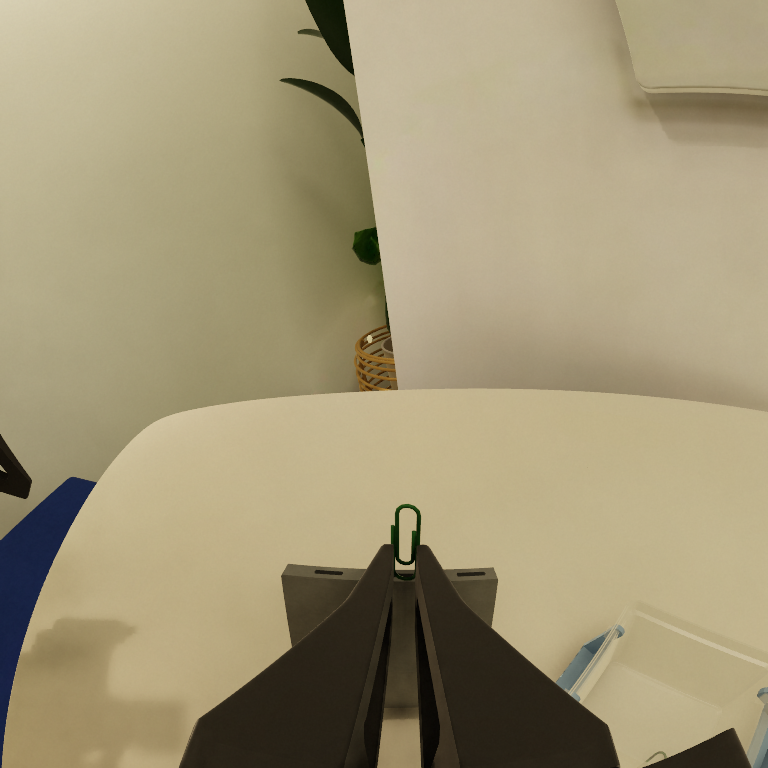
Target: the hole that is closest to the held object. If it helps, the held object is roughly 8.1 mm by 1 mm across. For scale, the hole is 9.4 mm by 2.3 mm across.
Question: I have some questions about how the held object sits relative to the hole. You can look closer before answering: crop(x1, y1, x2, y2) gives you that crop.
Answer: crop(330, 460, 510, 640)
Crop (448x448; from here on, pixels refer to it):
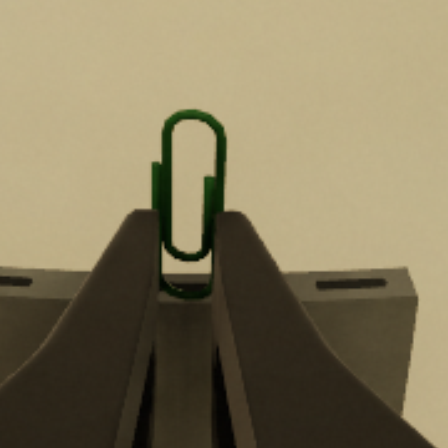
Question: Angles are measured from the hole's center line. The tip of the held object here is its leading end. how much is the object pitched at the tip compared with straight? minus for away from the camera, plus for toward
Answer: -15°
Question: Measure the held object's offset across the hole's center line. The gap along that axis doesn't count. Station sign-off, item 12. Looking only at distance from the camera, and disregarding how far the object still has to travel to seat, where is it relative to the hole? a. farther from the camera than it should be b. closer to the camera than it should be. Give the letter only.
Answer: b
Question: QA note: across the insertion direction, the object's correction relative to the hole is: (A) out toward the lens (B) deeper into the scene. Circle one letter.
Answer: B
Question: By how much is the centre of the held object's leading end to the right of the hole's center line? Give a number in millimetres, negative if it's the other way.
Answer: 1.5
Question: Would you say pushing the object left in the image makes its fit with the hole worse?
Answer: No
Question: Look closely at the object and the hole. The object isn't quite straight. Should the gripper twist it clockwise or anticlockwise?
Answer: anticlockwise
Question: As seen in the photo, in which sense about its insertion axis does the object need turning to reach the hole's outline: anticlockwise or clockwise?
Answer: anticlockwise
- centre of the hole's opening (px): [173, 287]
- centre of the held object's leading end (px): [185, 299]
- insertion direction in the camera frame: [0.01, 1.00, 0.08]
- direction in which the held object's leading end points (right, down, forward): [0.02, 0.94, 0.33]
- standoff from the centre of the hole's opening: 2.4 mm
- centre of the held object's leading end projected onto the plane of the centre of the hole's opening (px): [185, 315]
